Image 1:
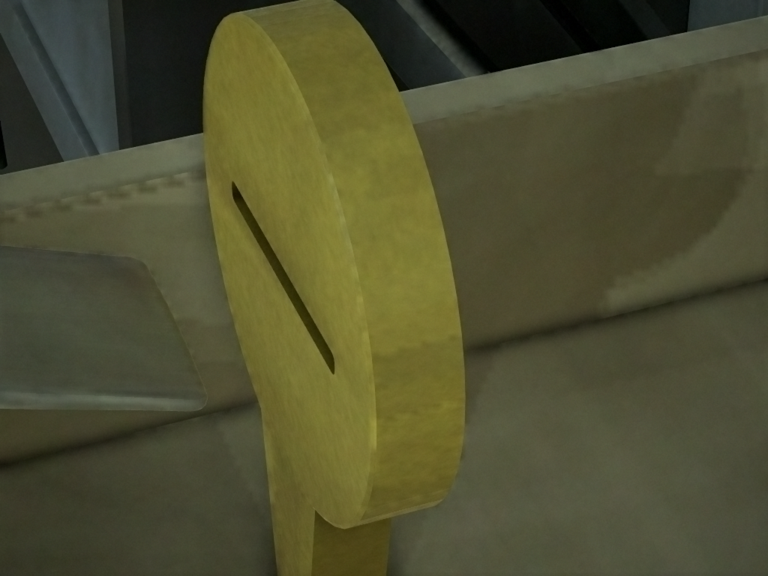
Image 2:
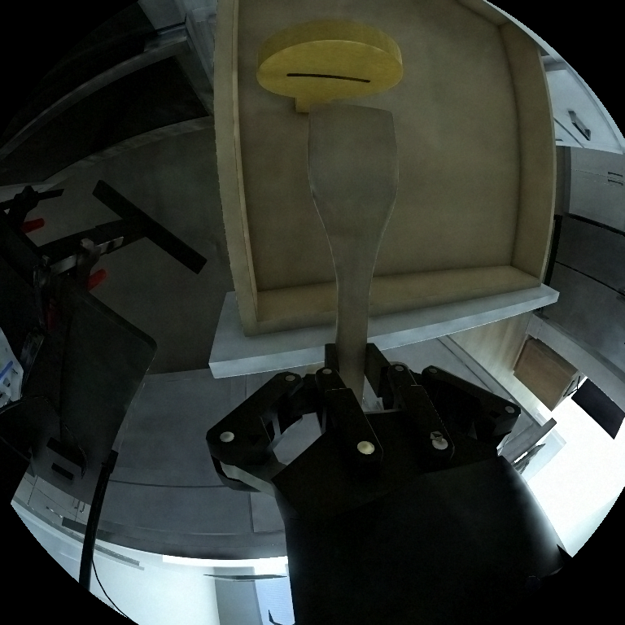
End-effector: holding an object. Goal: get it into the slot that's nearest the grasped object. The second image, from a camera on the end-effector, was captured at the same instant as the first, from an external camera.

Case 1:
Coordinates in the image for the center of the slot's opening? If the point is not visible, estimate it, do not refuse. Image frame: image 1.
(280, 273)

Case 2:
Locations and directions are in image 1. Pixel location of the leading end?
(179, 330)

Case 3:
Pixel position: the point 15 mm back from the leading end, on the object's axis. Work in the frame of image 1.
(100, 327)

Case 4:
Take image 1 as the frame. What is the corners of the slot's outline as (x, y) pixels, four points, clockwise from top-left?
(231, 177), (334, 357), (334, 378), (232, 197)

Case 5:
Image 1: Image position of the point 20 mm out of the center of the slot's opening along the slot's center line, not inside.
(182, 295)

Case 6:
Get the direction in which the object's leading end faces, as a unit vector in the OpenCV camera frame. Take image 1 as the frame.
[0.94, 0.05, 0.34]

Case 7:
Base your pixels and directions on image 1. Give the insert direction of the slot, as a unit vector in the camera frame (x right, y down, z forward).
[0.93, -0.21, 0.28]

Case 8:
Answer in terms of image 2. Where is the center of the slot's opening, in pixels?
(330, 76)

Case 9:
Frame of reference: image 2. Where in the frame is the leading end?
(351, 105)

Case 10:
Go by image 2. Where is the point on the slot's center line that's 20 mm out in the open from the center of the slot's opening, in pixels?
(331, 99)

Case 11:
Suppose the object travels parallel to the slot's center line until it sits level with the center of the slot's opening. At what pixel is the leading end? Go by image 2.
(349, 77)

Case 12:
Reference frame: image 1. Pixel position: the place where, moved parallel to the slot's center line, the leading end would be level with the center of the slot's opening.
(303, 302)

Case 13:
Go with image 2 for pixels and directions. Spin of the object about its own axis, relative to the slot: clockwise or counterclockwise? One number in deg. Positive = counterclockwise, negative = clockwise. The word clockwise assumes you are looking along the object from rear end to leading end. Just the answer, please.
10

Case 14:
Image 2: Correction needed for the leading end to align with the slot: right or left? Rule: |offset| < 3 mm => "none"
Left

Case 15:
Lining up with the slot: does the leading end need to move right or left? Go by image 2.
Left

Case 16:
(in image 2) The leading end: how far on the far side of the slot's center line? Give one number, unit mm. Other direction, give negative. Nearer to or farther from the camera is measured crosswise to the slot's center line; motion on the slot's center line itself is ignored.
2.0

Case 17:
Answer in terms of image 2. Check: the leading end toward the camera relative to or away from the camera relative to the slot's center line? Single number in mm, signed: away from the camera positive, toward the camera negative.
2.0

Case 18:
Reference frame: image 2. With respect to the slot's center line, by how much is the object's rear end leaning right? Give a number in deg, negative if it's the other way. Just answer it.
-1

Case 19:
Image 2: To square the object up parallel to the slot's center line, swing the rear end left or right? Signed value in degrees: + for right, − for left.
1

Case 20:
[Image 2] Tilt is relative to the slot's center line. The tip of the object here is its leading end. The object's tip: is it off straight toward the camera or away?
Away, by 15°.

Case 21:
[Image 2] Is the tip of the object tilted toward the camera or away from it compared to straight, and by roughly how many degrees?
Away from the camera, 15°
